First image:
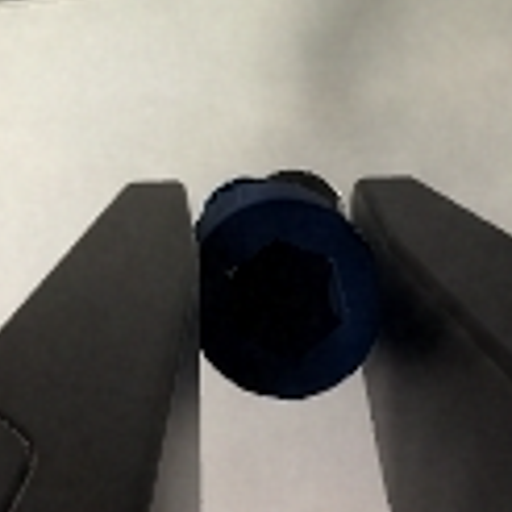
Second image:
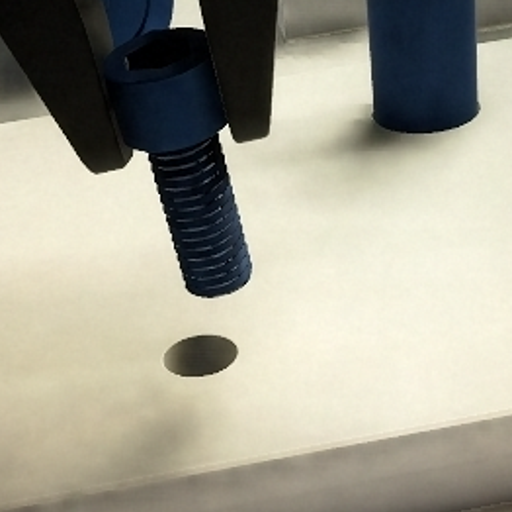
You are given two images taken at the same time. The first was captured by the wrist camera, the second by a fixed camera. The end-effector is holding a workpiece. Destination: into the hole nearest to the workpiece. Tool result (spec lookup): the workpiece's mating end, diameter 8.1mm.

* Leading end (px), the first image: x=248, y=226
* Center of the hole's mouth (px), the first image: x=294, y=221
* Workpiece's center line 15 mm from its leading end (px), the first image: x=265, y=259
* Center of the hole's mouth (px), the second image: x=200, y=354
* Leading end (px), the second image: x=219, y=279
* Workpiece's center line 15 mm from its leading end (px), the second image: x=189, y=167
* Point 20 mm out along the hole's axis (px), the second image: x=176, y=207
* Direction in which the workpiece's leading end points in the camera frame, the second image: [0.20, 0.76, 0.61]
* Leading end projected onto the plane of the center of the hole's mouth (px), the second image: x=231, y=360
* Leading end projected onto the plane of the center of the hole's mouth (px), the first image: x=250, y=197
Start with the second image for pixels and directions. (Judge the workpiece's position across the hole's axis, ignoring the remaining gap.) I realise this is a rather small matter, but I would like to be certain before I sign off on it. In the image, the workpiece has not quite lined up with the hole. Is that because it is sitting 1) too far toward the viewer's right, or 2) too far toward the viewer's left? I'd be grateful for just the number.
1
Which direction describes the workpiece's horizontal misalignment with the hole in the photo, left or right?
Right
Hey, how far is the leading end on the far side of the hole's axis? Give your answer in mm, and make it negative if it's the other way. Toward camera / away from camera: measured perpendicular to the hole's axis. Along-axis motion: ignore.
-2
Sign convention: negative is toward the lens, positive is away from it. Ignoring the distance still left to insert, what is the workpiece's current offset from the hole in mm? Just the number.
-2
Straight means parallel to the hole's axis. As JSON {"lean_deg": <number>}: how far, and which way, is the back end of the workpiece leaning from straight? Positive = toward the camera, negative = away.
{"lean_deg": 3}
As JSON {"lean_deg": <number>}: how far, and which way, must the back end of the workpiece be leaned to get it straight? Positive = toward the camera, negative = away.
{"lean_deg": -3}
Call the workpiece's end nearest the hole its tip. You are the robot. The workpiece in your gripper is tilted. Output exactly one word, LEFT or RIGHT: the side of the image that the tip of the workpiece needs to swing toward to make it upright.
LEFT
